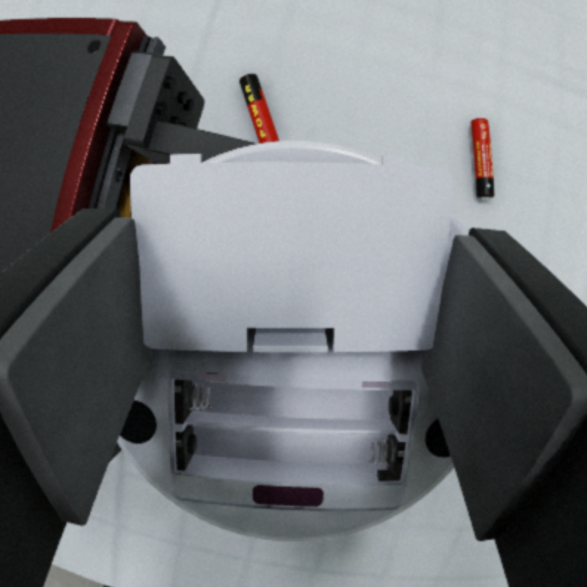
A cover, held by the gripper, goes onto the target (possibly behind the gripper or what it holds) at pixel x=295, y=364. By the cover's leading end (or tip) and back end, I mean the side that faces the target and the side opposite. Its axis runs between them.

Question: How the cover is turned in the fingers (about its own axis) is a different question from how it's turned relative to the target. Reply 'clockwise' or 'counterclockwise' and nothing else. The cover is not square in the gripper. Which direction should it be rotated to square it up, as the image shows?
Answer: clockwise

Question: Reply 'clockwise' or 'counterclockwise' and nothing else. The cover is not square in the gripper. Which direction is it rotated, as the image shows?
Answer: counterclockwise

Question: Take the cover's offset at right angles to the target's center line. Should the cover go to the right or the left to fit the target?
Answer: It should go to the right.

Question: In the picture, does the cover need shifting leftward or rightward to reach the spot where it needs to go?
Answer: It needs shifting rightward.

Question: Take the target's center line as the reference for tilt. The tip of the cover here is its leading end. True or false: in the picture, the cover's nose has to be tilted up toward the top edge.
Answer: False

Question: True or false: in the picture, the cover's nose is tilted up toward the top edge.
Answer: True

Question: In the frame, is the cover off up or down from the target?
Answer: up

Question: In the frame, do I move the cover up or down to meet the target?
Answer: down

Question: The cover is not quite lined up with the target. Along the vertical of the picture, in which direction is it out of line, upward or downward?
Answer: Upward
